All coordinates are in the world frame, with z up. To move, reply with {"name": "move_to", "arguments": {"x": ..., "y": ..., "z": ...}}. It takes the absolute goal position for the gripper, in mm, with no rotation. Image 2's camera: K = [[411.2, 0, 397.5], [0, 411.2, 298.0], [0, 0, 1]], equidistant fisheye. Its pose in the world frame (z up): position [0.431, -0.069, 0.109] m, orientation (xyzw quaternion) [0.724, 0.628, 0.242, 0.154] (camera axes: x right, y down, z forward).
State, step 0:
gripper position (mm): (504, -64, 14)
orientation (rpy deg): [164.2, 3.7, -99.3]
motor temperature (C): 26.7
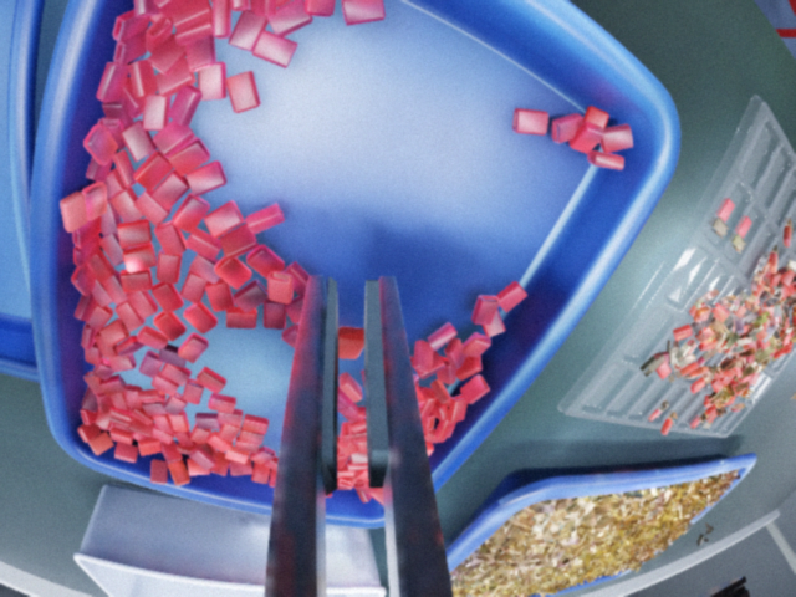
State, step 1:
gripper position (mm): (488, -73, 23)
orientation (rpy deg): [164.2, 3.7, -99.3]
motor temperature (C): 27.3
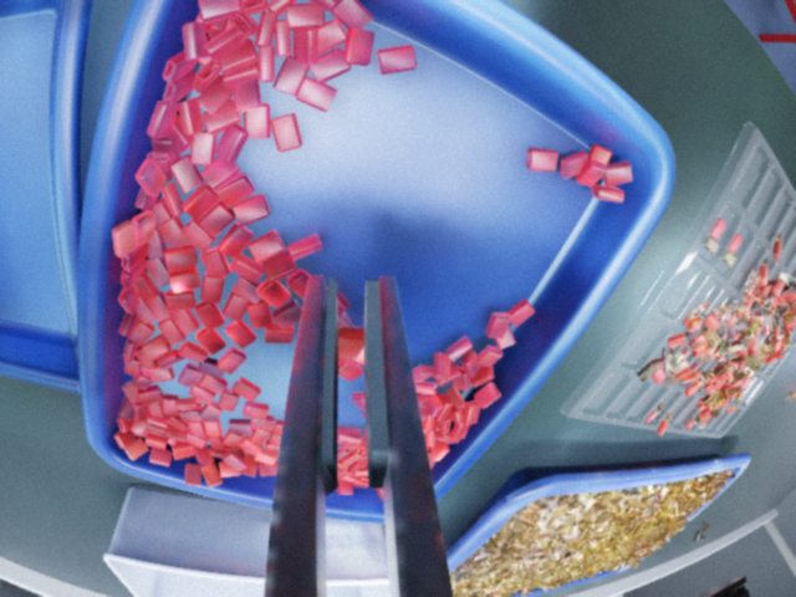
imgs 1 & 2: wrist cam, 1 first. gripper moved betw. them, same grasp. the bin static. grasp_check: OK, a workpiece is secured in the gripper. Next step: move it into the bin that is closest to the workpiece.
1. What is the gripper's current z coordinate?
23
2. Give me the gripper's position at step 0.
(504, -64, 14)
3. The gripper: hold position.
{"name": "move_to", "arguments": {"x": 488, "y": -73, "z": 23}}
